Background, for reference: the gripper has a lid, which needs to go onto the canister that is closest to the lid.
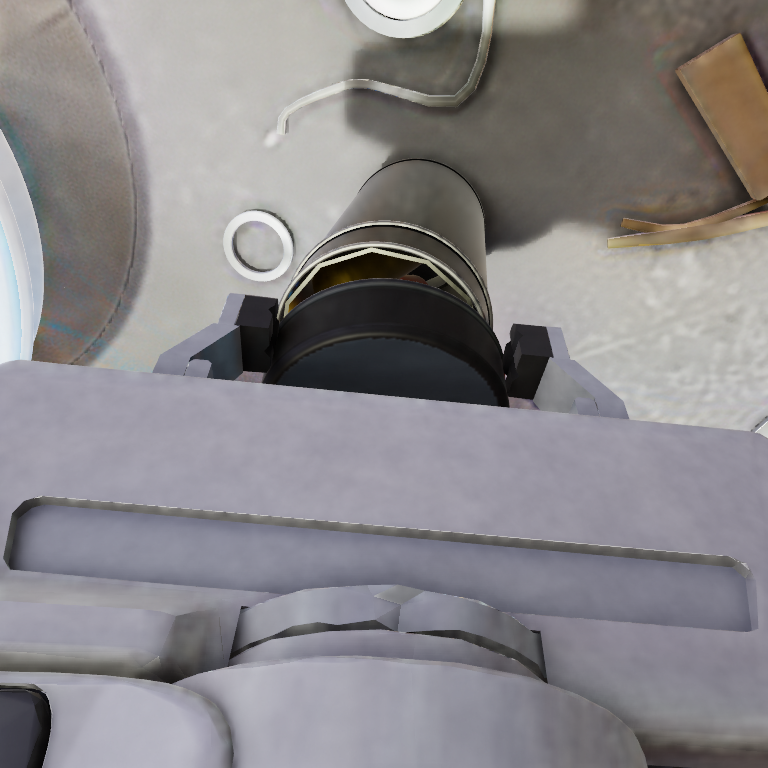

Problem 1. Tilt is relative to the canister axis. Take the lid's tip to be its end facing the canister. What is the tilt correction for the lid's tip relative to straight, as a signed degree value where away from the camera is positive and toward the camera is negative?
+13°
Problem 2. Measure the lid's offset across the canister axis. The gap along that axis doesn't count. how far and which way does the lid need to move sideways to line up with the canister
4.5 mm left
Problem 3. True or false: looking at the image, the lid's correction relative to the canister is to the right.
False
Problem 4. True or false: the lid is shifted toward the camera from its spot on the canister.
False
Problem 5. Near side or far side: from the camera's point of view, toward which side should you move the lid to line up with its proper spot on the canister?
Near side
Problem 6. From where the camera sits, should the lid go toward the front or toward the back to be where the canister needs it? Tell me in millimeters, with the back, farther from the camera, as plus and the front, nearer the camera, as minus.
-3.2 mm
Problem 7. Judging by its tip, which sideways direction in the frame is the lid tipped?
Left
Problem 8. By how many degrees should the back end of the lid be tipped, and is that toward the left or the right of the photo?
10°, toward the left.
